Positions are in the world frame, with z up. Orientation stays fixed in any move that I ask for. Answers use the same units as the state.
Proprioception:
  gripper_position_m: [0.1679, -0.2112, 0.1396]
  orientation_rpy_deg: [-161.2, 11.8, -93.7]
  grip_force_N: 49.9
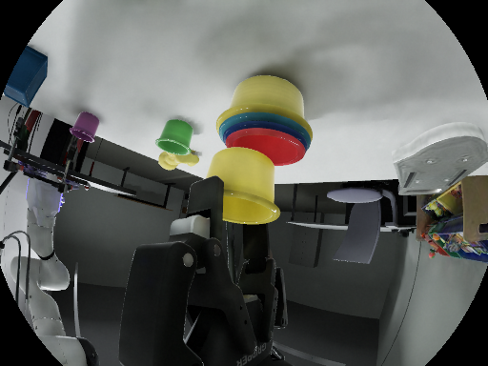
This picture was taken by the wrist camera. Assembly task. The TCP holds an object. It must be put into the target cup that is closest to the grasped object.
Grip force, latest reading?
49.9 N
